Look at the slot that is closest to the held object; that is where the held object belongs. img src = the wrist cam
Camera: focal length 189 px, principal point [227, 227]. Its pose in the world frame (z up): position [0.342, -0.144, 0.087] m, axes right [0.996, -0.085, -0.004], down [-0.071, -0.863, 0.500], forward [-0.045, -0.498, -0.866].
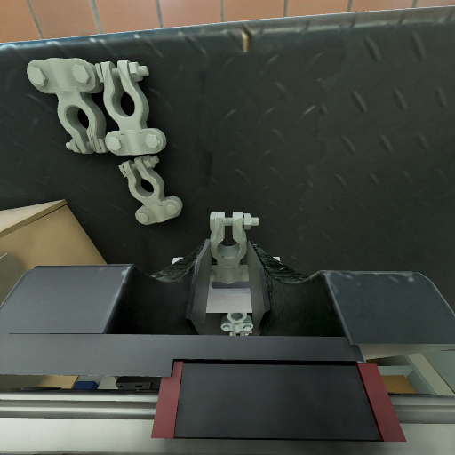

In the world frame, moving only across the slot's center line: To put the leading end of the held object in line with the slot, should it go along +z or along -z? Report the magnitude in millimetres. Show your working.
Move right ≈ 7.5 mm, along [1.00, -0.08, 0.03]
Move farther from the camera ≈ 1.0 mm, along [0.05, 0.26, -0.96]
z: 7.5 × 0.03 + 1.0 × -0.96 = -0.7 mm
=> -z, 0.7 mm

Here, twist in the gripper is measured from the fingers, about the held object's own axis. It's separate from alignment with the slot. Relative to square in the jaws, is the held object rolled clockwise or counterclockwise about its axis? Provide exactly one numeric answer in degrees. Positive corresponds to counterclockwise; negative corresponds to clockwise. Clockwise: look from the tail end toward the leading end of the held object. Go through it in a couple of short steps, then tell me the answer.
Across its leading end, its midline runs from [205, 277] to [250, 276]
Square in the fingers, that would run from [205, 276] to [250, 277]
So it's rolled about 1° counterclockwise
=> +1

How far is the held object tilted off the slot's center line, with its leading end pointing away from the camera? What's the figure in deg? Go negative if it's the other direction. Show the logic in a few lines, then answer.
Leading end at [228, 276]
50 mm back along its center line: [228, 228]
If it were straight, that would be at [227, 238]
The difference has a component of 11.7 px farther from the camera
At about 1.04 px/mm, that's 11.7 / 1.04 = 11.2 mm
Its tail end leans asin(11.2 / 50) = 13° that way, so its leading end points closer to the camera
=> -13

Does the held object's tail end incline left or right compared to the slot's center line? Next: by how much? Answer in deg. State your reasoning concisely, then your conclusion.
Leading end at [228, 276]
50 mm back along its center line: [228, 228]
If it were straight, that would be at [227, 238]
The difference has a component of 0.6 px right
At about 1.43 px/mm, that's 0.6 / 1.43 = 0.4 mm
Its tail end leans asin(0.4 / 50) = 0° that way
=> 0°

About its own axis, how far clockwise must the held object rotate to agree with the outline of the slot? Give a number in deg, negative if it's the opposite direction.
+1

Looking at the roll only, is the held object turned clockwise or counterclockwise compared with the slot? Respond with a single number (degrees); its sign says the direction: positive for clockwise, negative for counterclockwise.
-1

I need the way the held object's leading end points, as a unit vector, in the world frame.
[-0.09, -1.00, -0.04]

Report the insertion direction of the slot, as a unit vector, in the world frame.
[-0.07, -0.96, -0.26]

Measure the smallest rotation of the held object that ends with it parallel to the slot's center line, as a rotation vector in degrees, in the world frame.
[13, -1, 1]

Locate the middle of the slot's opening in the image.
[236, 278]

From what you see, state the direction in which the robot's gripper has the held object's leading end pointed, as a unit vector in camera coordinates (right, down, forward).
[0.00, 0.85, 0.53]

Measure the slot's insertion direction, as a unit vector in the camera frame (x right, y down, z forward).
[0.01, 0.70, 0.71]

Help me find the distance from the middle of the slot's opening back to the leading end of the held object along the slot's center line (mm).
4.6 mm

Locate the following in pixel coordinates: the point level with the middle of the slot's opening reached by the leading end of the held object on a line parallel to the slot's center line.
[228, 279]
